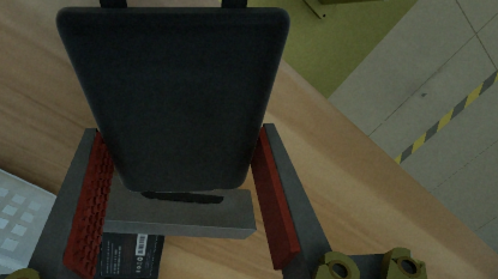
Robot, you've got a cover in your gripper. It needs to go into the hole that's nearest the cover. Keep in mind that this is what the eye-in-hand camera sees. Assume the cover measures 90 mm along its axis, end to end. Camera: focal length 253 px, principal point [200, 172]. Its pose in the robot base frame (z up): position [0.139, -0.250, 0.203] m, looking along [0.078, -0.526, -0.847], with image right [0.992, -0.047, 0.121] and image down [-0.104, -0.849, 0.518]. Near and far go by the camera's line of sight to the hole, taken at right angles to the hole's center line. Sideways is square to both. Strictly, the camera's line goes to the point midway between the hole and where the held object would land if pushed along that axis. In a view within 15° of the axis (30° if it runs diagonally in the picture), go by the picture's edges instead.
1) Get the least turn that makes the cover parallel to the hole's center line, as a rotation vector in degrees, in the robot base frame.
[5, 5, -13]
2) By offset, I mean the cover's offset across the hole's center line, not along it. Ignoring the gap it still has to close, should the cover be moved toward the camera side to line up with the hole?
No
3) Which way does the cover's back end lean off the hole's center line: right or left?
left
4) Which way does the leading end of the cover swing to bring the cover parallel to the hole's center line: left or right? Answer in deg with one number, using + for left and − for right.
15
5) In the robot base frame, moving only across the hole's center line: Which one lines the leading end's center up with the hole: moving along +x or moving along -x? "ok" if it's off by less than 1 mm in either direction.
+x
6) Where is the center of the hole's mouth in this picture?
[183, 197]
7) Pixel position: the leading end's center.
[184, 188]
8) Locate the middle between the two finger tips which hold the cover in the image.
[182, 137]
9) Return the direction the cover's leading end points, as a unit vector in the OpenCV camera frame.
[-0.02, 0.59, 0.81]
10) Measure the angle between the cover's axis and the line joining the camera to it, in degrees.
32°
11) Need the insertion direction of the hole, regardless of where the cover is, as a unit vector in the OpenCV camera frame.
[-0.27, 0.52, 0.81]
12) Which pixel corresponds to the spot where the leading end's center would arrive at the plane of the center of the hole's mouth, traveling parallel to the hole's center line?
[168, 223]
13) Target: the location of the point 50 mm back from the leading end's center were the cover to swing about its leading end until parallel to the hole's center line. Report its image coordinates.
[212, 127]
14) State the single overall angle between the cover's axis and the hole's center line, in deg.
15°
